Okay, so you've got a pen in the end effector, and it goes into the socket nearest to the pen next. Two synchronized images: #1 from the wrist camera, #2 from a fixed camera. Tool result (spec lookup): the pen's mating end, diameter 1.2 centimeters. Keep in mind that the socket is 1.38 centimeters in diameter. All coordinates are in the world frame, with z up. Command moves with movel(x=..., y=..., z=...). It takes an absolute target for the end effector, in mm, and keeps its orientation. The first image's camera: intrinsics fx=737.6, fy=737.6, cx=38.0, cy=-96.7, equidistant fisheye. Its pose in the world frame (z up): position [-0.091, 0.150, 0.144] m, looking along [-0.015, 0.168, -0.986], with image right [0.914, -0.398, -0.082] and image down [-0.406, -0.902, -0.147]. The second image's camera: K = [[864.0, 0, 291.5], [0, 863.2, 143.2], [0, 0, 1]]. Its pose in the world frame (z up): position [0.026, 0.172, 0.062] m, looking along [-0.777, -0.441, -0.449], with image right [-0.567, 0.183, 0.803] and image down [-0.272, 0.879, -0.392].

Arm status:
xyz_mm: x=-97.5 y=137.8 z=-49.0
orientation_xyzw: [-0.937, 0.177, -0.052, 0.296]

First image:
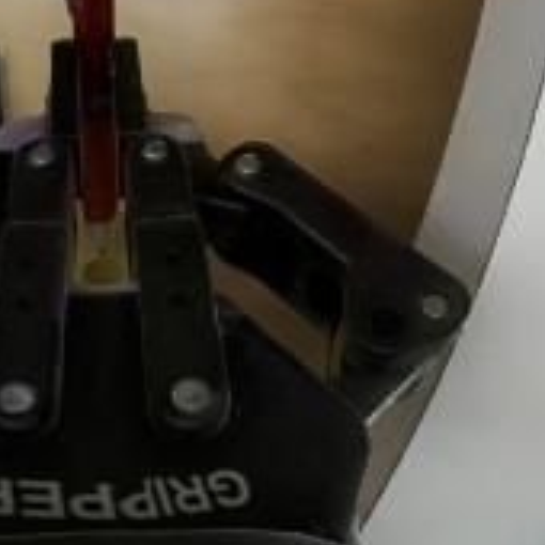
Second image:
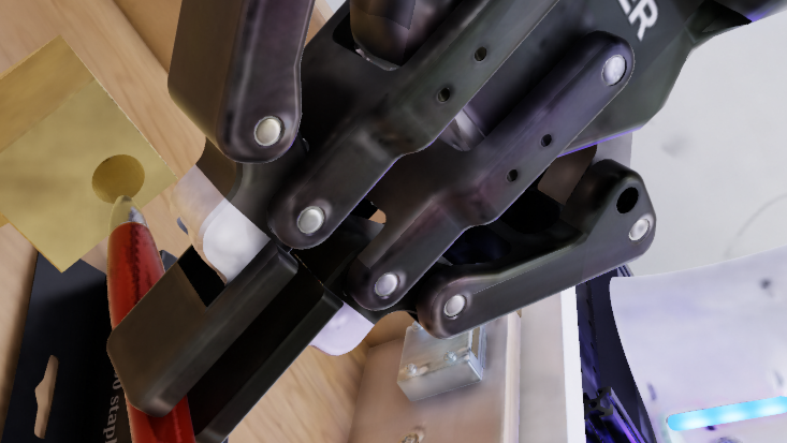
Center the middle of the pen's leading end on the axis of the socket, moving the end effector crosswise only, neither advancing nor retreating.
movel(x=-97.7, y=136.6, z=-47.3)
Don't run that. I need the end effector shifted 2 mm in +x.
movel(x=-95.5, y=137.8, z=-49.0)
